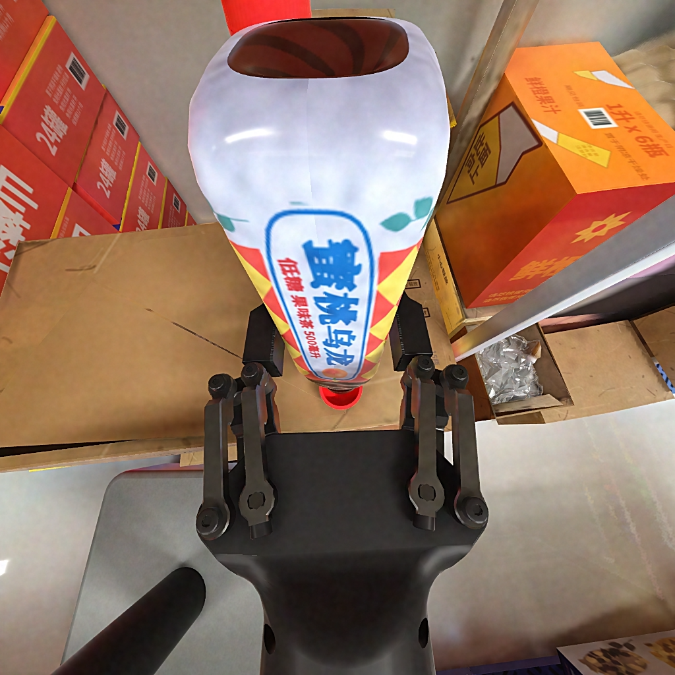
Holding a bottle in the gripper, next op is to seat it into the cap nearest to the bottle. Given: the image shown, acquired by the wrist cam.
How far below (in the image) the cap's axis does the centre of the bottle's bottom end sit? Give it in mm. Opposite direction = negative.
-8.7
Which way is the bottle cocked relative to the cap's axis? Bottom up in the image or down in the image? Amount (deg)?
Down, 9°
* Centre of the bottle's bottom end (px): [340, 375]
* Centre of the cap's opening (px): [340, 386]
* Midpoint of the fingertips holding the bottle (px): [334, 268]
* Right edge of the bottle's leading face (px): [359, 375]
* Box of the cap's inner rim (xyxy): [322, 368, 359, 406]
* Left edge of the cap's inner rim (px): [322, 386]
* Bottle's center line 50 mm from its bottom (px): [339, 351]
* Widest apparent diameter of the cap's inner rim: 38 px
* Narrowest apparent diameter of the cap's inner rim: 37 px
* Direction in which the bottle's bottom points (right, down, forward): [0.03, 0.47, 0.88]
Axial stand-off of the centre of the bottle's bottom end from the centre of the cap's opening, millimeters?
Hard to tell from nearly end-on: probably 2 to 27 mm. A look from the side would settle it.
